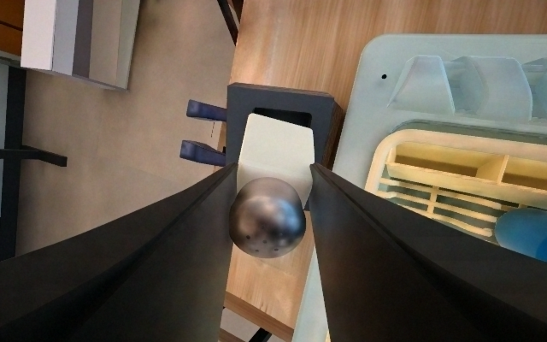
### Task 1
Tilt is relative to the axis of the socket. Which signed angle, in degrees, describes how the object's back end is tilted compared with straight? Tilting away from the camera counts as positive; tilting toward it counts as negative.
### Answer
+2°

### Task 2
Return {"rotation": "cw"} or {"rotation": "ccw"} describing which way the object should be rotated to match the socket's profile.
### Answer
{"rotation": "ccw"}

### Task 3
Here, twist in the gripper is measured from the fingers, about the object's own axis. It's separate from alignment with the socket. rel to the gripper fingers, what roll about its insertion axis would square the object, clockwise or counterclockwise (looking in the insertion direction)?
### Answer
counterclockwise

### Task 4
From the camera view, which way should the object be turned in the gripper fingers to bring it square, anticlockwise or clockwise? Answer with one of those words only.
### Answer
anticlockwise

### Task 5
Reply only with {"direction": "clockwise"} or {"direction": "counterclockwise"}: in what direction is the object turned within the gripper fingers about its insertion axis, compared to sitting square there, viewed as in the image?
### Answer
{"direction": "clockwise"}

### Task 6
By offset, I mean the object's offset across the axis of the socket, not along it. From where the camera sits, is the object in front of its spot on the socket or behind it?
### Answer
in front

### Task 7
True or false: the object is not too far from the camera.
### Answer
True

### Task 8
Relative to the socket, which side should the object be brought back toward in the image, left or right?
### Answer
Right

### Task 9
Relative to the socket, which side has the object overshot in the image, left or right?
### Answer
Left

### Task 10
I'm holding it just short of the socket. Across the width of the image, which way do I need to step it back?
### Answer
To the right.
